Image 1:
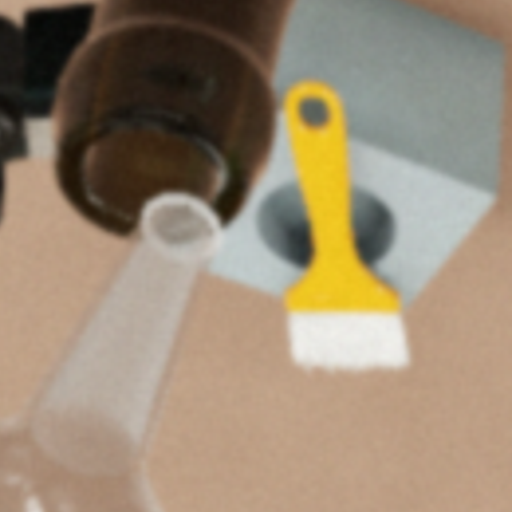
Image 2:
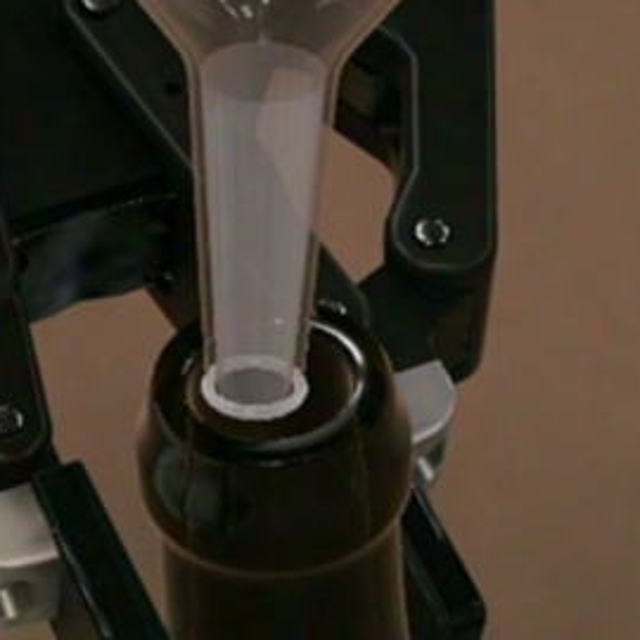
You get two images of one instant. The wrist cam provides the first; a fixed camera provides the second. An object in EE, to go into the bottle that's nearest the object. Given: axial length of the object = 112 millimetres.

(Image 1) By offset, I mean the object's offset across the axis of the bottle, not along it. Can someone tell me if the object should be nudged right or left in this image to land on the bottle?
It should be nudged left.
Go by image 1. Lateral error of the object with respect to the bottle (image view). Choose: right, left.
Right
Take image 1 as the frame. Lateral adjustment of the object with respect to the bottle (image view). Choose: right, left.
Left
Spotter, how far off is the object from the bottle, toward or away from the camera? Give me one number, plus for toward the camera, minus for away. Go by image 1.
-3 mm
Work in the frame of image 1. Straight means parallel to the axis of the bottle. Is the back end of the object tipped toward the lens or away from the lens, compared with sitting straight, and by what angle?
Toward the lens, 5.7°
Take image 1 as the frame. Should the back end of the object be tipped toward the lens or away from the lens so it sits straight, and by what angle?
Away from the lens, 5.7°
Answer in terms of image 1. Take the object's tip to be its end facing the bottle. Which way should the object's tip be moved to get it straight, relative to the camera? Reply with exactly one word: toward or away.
toward
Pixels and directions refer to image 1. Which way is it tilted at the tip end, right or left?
right
